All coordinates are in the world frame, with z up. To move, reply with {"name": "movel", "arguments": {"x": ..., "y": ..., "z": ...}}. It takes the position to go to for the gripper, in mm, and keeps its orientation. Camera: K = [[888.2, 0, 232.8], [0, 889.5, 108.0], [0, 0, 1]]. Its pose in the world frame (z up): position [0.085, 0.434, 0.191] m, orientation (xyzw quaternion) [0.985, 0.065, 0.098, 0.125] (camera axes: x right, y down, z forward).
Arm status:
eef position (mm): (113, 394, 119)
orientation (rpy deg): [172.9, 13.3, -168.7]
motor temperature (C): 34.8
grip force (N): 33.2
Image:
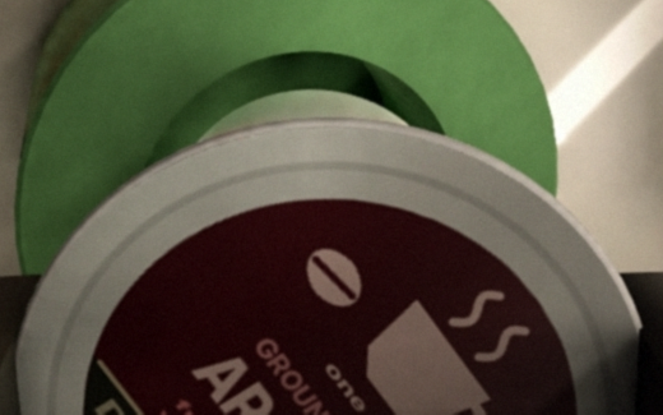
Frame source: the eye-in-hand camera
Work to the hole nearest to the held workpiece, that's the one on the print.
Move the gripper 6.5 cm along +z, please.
{"name": "movel", "arguments": {"x": 113, "y": 394, "z": 184}}
